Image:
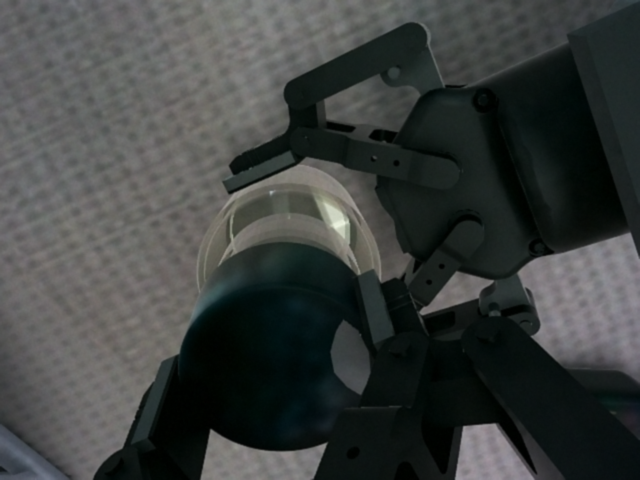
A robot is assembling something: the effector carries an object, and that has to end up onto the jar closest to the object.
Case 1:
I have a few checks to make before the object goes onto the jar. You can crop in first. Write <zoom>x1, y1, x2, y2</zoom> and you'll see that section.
<zoom>90, 100, 420, 430</zoom>
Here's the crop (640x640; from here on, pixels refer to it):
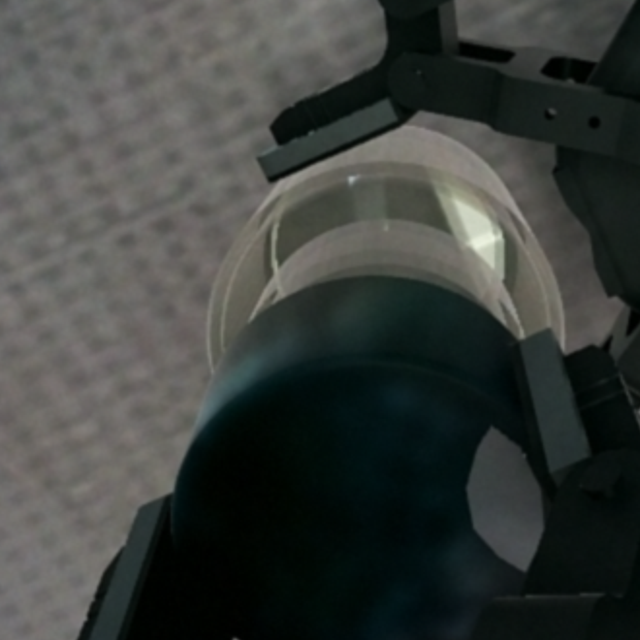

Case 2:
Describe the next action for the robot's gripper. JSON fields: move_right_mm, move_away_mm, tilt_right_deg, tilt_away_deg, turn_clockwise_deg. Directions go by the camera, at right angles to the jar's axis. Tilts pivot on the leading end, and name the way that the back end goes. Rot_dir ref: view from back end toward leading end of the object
{"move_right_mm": 0.8, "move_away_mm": -3.4, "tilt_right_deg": -1, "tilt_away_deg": -9, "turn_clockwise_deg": 0}

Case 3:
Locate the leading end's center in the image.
[376, 431]

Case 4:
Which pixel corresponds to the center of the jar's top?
[383, 400]

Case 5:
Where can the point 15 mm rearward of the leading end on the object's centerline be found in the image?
[374, 482]

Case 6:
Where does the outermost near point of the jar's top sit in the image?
[393, 248]

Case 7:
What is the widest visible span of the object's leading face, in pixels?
344

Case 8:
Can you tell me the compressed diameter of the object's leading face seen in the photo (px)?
292

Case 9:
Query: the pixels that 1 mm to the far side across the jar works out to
5.2

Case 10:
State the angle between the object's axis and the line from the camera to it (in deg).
33

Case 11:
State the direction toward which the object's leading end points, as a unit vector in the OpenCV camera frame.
[-0.04, -0.40, 0.92]

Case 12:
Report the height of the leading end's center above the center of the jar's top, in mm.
6.0

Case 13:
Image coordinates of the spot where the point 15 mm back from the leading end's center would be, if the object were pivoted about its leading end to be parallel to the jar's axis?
[374, 469]

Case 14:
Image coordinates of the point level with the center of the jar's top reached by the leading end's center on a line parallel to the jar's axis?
[377, 417]
